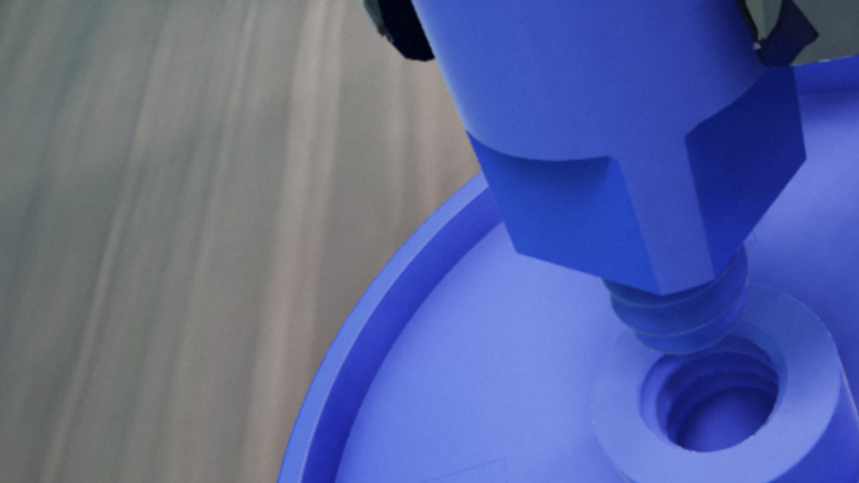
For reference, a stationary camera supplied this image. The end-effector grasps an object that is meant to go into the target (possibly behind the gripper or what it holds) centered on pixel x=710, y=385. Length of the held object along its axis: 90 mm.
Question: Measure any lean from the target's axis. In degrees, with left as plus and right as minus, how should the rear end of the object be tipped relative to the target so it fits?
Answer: +8°
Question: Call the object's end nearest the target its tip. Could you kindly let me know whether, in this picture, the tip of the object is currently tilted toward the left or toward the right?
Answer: The tip is tilted toward the left.
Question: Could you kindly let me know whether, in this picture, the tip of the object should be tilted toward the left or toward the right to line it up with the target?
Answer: The tip should be tilted toward the right.
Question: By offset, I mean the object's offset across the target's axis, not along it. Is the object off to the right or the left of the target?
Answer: It's off to the right.
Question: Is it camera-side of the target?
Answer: No.
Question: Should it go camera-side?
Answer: Yes.
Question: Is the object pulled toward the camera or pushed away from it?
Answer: pushed
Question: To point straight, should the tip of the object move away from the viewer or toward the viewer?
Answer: away
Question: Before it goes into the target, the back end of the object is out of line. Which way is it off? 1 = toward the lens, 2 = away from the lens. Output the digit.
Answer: 2
